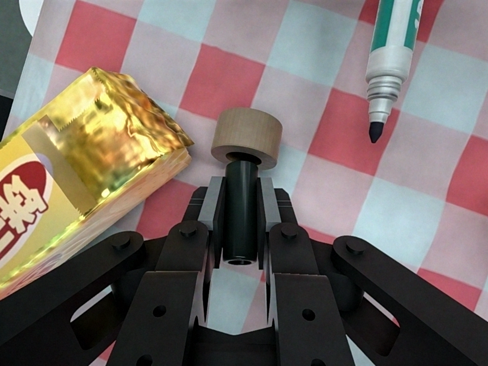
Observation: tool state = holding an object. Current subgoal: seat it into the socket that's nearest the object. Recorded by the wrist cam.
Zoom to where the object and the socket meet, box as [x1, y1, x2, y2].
[160, 140, 340, 320]
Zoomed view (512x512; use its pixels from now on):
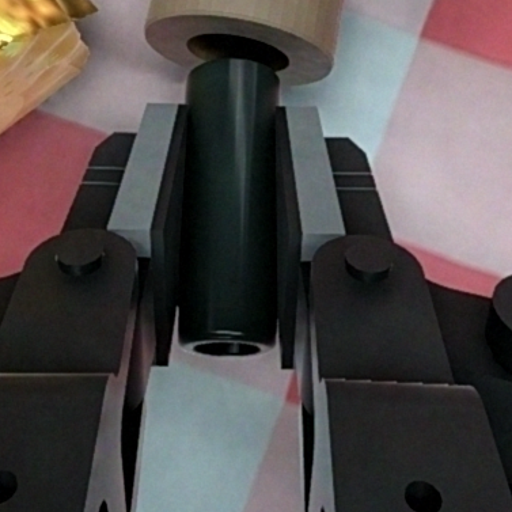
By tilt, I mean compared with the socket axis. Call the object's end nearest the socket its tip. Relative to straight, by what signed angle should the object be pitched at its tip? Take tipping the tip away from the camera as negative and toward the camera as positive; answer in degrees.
+15°
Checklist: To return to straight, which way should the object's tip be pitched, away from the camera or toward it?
The tip should be pitched 15° toward the camera.
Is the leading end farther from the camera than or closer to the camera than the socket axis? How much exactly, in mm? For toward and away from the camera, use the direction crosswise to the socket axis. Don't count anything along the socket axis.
farther, 0.2 mm
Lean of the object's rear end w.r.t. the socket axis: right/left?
right
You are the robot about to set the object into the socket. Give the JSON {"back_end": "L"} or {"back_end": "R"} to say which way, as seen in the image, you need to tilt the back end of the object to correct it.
{"back_end": "L"}
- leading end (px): (232, 82)
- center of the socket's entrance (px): (237, 54)
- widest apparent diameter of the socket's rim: 105 px
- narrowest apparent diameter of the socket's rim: 35 px
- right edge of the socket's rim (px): (289, 64)
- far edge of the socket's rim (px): (234, 70)
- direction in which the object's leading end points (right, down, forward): [0.02, -0.88, 0.48]
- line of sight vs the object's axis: 58°
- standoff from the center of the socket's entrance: 5.1 mm
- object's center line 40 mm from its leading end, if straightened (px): (186, 324)
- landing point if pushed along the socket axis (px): (238, 55)
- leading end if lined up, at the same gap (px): (232, 82)
